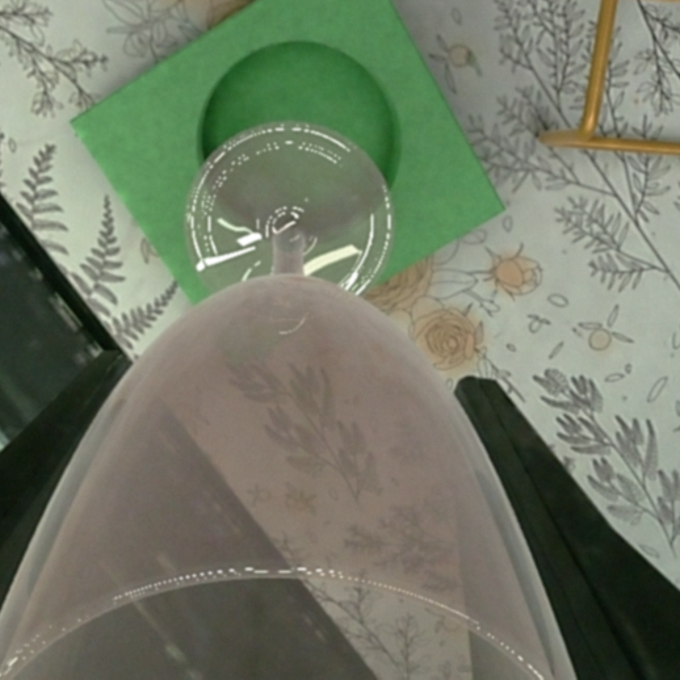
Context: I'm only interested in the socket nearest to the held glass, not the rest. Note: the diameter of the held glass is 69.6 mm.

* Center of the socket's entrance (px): (299, 146)
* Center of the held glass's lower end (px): (289, 226)
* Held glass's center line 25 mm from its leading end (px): (288, 245)
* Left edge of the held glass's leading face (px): (184, 226)
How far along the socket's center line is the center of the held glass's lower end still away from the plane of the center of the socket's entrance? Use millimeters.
Hard to tell from nearly end-on: roughly 1 to 29 mm. A side view would settle it.
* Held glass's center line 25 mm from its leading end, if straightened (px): (290, 243)
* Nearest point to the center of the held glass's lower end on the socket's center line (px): (300, 151)
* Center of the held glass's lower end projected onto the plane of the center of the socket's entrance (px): (288, 217)
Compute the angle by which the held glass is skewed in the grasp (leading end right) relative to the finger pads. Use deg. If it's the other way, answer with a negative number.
-2
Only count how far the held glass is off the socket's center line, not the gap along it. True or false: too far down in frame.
True
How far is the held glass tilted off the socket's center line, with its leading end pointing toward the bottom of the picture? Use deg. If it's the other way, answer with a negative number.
-1
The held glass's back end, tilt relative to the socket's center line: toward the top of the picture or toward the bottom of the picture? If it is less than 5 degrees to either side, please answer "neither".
neither
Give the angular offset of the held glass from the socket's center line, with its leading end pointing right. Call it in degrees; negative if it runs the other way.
1
